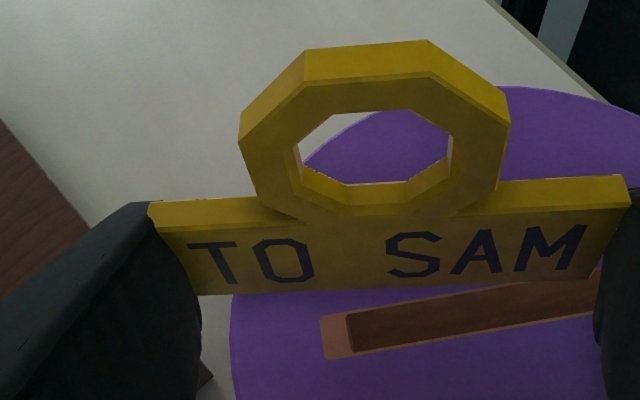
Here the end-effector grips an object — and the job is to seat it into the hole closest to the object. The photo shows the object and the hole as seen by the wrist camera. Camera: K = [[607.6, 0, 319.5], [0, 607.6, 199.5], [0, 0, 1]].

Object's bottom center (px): (382, 275)
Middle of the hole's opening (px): (514, 304)
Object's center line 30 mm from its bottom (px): (370, 120)
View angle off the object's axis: 26.3°
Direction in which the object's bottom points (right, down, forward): [0.12, 0.55, 0.83]
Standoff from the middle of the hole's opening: 19.9 mm
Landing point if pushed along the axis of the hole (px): (385, 328)
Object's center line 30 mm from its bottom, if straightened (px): (373, 129)
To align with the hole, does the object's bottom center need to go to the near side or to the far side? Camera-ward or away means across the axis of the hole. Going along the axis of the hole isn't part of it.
Far side
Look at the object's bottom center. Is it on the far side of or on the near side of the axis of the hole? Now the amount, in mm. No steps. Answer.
Near side, 8.5 mm
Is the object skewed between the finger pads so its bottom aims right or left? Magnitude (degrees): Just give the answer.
Right, 0.2°
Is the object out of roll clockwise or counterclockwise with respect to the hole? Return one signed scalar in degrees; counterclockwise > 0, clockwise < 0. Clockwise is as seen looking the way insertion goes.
-8.4
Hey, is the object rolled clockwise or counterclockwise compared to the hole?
Clockwise
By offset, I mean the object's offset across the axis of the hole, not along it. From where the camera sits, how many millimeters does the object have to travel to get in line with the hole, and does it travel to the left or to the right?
18.3 mm, to the right
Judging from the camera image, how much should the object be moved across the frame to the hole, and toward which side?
18.3 mm toward the right
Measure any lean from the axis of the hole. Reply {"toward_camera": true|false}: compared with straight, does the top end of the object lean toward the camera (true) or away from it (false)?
{"toward_camera": false}
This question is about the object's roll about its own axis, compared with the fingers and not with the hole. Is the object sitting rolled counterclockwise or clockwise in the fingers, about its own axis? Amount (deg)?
Counterclockwise, 0.5°
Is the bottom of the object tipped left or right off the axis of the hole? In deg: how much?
Right, 0.9°
